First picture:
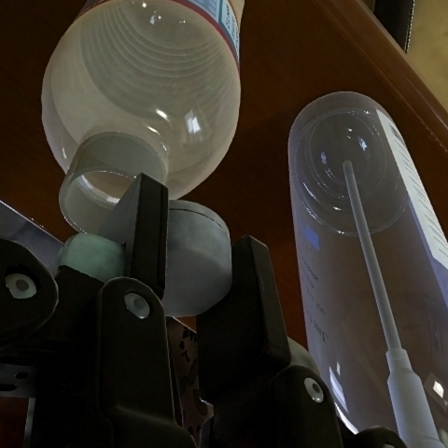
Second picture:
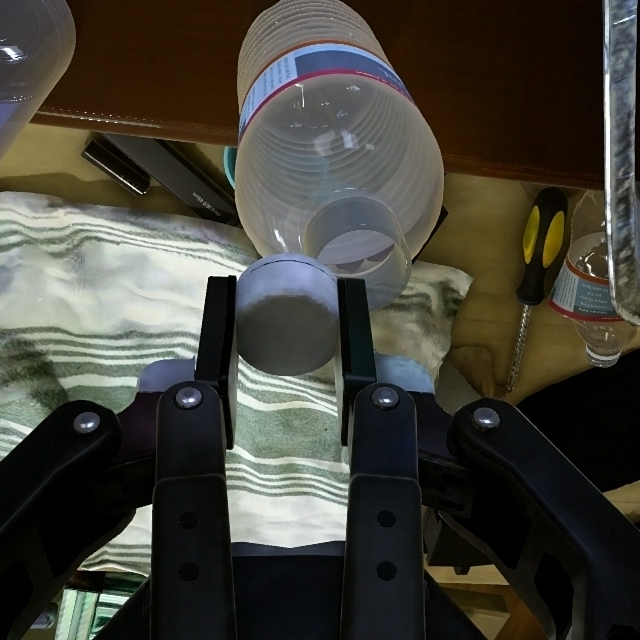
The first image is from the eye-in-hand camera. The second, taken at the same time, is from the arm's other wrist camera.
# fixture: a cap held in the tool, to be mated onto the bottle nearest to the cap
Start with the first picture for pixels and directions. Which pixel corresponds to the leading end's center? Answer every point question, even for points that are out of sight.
[176, 240]
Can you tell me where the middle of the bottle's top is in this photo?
[108, 208]
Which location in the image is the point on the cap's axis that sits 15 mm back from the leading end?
[174, 284]
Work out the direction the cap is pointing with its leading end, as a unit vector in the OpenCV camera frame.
[0.09, -0.72, 0.69]
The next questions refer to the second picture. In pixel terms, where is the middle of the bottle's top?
[360, 271]
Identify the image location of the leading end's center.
[287, 298]
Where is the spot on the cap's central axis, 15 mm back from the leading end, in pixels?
[286, 334]
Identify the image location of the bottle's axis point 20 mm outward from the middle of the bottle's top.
[371, 315]
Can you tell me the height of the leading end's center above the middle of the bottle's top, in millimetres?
3.2 mm
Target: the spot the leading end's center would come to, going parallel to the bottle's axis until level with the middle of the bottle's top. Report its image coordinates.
[287, 291]
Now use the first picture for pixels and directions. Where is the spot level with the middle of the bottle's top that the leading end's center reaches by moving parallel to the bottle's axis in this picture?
[177, 231]
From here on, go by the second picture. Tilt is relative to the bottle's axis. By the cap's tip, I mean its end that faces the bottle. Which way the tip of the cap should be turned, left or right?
It should be turned to the left.
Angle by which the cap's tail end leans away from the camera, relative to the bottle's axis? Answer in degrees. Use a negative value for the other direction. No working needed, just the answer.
1.7
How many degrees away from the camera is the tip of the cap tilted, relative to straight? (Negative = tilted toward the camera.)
-1.7°
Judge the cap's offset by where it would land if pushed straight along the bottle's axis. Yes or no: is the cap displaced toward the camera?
No
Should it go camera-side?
Yes.
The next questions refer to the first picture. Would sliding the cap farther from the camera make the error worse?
Yes
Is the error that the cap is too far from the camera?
Yes
